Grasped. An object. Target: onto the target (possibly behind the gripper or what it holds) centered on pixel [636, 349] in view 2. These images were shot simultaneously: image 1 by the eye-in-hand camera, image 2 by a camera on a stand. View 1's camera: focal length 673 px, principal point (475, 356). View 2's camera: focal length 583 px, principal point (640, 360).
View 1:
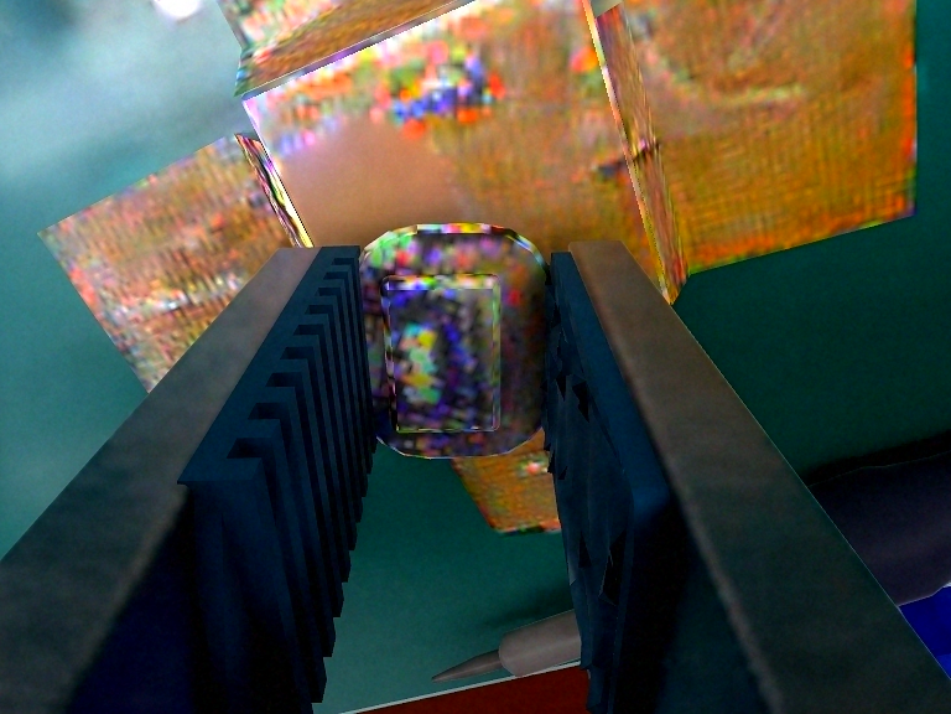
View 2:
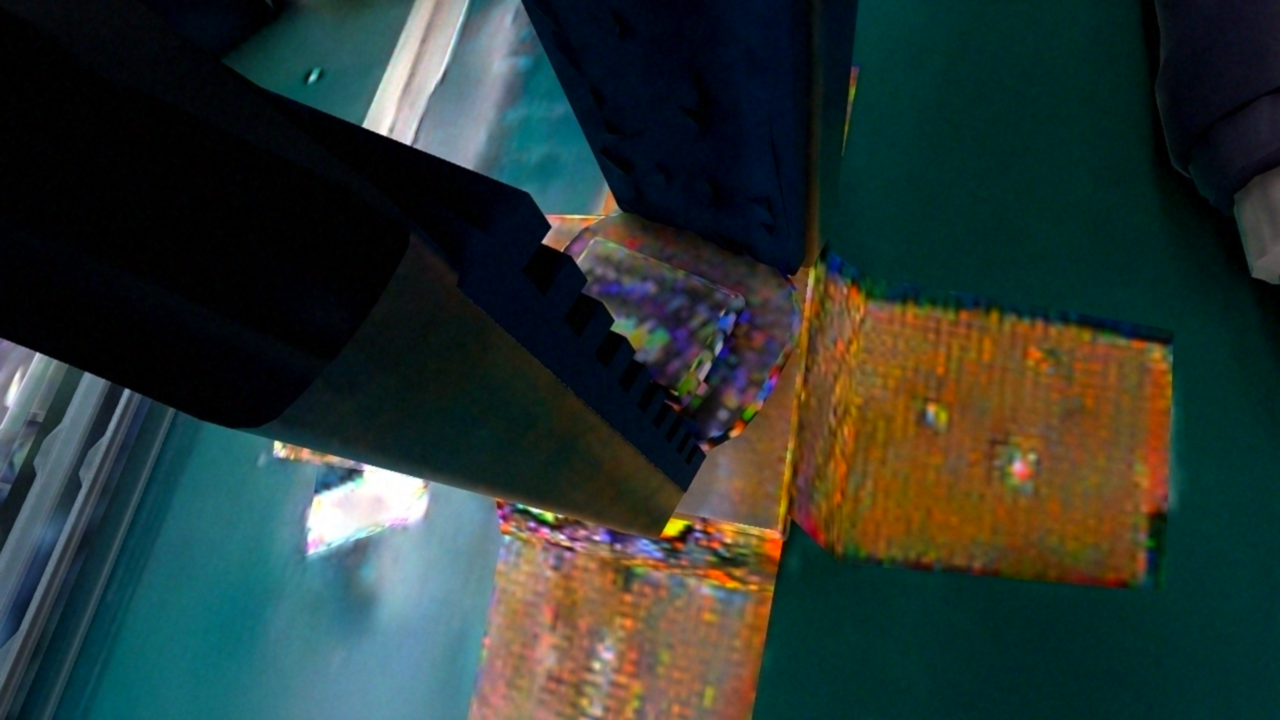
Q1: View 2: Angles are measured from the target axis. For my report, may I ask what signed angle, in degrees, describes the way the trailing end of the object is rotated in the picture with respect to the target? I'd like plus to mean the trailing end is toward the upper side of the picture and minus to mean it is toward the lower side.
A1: +3°
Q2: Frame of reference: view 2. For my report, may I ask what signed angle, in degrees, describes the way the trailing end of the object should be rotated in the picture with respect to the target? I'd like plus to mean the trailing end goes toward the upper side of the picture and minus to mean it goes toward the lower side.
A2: -3°
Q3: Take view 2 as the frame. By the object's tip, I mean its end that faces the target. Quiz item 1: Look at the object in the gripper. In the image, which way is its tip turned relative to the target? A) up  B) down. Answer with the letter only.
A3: B
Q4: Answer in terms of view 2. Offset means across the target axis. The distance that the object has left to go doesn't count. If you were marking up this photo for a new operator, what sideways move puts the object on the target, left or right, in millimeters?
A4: Left, 8.2 mm
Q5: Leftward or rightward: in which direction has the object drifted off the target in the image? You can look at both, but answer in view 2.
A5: Rightward
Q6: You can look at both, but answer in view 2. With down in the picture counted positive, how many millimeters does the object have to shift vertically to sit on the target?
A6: -5.7 mm
